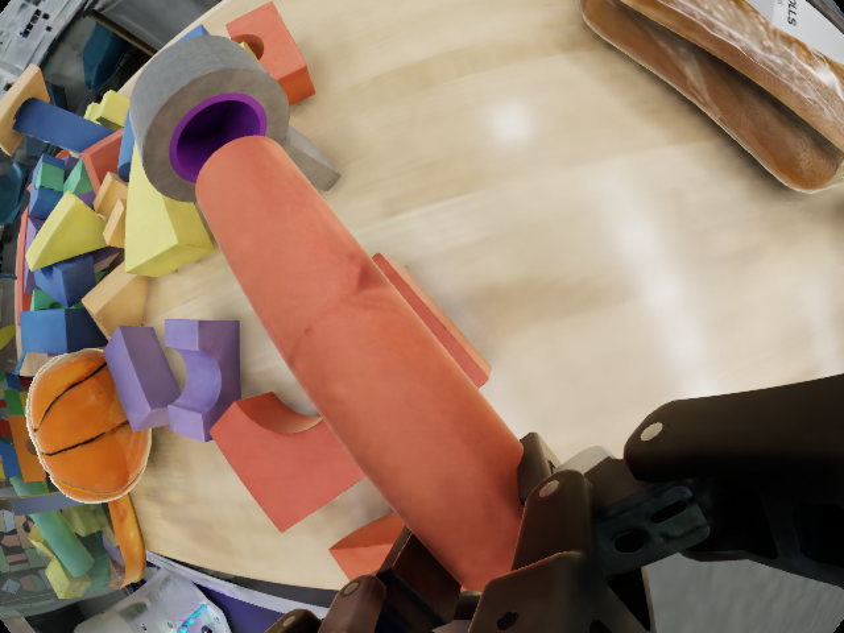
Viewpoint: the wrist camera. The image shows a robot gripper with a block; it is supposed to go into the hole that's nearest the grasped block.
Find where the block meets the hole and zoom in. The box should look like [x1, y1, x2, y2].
[50, 40, 520, 510]
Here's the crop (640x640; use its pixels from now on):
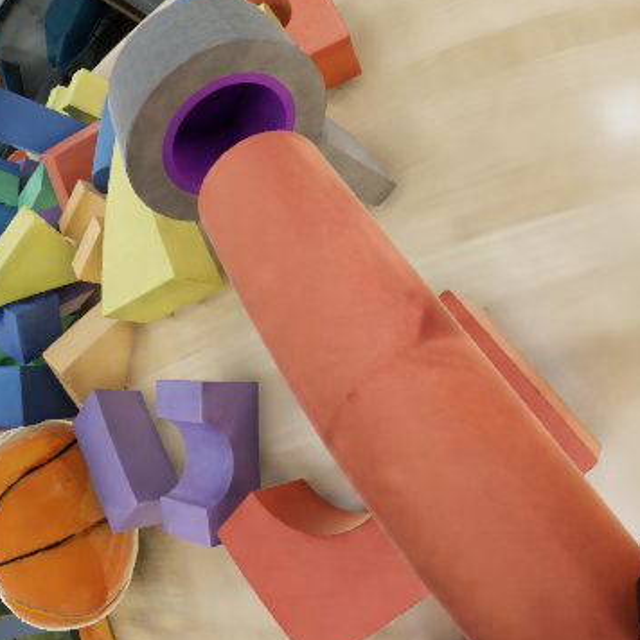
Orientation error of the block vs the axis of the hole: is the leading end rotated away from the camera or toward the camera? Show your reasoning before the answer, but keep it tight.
If it were straight, the block would be seen about 46° from end-on
It's seen about 43° from end-on
Its rear end leans 46 - 43 = 3° toward the camera, so its leading end points away from the camera
Answer: away
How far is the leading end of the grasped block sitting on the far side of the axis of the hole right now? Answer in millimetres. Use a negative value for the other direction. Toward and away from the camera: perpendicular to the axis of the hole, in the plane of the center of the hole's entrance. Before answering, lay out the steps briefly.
Leading end at [260, 188], hole at [230, 137]
Gap along the axis ≈ 27.6 mm
Pushed straight in, it lands at [229, 137]
Its miss has a component of 0.6 px toward the camera
Scale that way ≈ 2.35 px/mm
Offset = 0.6 / 2.35 = 0.3 mm
Answer: -0.3
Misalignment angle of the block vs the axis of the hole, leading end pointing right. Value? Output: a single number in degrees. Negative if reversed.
0
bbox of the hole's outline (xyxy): [172, 82, 286, 187]
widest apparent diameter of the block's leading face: 136 px
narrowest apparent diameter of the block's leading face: 94 px
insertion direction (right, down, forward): [-0.62, -0.77, 0.16]
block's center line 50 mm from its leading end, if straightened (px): [347, 319]
